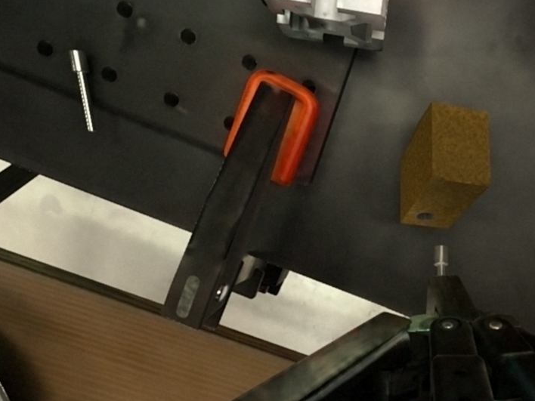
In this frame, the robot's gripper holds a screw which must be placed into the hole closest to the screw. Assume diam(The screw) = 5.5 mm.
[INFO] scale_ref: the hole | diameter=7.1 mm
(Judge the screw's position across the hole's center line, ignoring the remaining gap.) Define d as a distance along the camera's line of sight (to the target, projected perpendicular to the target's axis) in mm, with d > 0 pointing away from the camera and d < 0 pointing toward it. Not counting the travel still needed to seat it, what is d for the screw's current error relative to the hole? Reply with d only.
2
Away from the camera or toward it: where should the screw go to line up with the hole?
Toward it
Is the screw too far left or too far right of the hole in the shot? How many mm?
Right, 6 mm
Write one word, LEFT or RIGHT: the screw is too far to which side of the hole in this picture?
RIGHT
